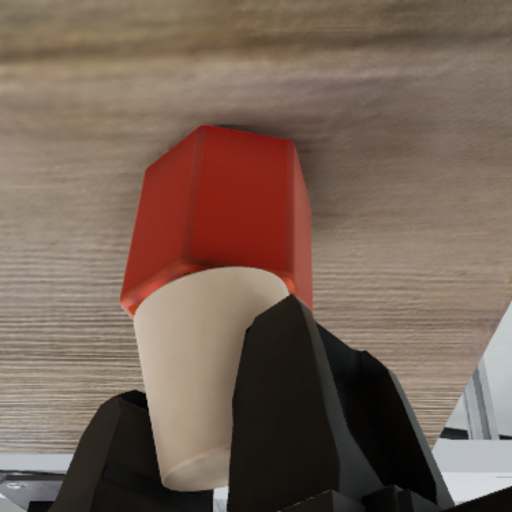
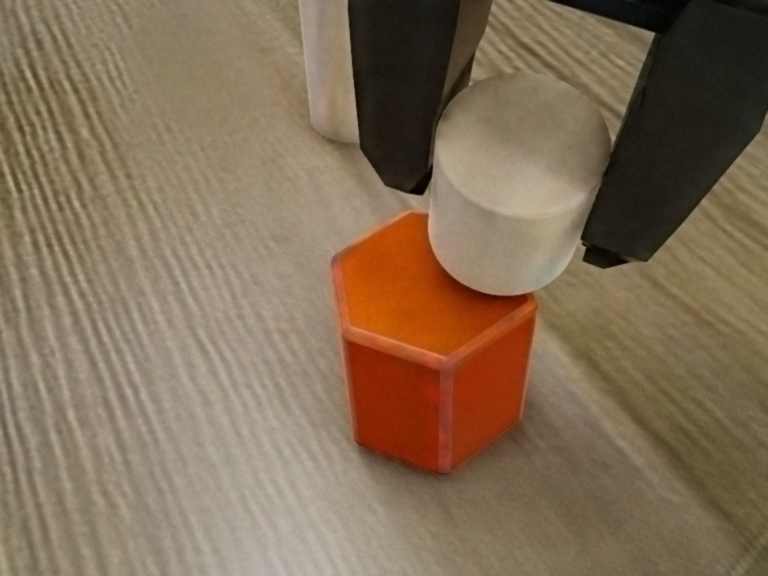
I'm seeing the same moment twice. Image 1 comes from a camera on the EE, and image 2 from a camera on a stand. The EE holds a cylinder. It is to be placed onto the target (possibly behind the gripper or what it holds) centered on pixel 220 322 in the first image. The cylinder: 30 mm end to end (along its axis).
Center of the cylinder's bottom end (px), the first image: [212, 308]
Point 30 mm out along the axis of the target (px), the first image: [209, 458]
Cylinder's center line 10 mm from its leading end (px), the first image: [223, 356]
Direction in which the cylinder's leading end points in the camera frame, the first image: [-0.26, -0.87, 0.42]
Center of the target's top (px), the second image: [430, 278]
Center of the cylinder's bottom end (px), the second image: [502, 229]
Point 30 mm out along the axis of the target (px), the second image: [431, 159]
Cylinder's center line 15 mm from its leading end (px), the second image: [510, 189]
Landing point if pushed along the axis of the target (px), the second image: [499, 253]
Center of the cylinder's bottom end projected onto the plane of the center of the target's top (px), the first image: [214, 279]
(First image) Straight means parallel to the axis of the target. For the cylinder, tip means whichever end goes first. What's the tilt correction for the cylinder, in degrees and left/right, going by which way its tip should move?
16° right
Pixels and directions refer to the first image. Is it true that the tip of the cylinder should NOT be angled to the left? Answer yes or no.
yes
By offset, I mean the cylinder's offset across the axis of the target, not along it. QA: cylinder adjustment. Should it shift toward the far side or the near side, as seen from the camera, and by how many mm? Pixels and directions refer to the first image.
Far side, 15.4 mm
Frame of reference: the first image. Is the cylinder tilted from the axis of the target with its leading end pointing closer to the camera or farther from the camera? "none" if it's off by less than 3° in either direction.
Closer
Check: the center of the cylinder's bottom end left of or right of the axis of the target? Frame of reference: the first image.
Left
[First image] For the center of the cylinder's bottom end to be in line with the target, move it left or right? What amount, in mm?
1.9 mm right
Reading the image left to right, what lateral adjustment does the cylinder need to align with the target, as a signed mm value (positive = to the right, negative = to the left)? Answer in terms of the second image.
-13.4 mm
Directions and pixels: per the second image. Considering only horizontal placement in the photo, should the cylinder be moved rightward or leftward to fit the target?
It should be moved leftward.
